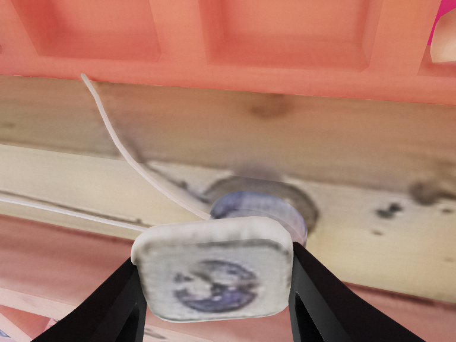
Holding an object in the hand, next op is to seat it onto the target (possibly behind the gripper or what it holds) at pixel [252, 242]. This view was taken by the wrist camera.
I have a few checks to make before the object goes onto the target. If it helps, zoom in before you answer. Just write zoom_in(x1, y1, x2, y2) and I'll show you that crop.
zoom_in(120, 70, 370, 320)
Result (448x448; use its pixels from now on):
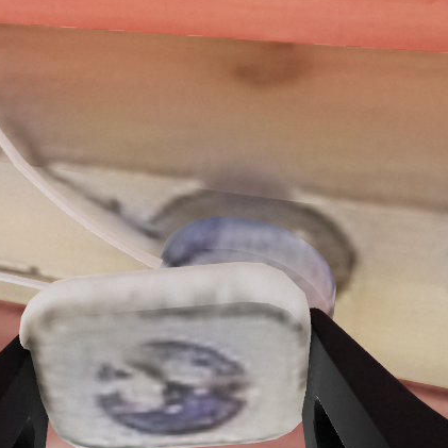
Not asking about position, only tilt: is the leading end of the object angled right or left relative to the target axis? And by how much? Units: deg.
Left, 13 degrees
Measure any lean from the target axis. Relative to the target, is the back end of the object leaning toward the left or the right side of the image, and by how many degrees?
Toward the right side, 13 degrees
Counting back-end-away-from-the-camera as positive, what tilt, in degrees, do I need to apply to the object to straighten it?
12 degrees
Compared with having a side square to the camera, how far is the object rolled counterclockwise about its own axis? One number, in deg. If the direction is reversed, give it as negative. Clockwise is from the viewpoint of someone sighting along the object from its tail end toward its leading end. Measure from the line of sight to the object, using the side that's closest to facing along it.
+7
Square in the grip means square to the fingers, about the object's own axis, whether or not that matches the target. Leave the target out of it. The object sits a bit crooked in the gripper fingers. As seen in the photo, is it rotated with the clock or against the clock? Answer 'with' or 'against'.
against
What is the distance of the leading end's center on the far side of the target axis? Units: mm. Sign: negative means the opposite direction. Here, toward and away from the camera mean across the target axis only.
-5.9
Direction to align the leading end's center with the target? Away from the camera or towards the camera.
Away
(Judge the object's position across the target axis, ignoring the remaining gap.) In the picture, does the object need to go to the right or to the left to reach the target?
It needs to go to the right.
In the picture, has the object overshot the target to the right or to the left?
It has overshot to the left.
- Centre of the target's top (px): [237, 309]
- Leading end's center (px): [172, 337]
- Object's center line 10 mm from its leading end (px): [171, 387]
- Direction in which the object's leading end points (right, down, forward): [-0.02, -0.60, 0.80]
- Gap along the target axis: 12.9 mm
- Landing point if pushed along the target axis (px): [190, 278]
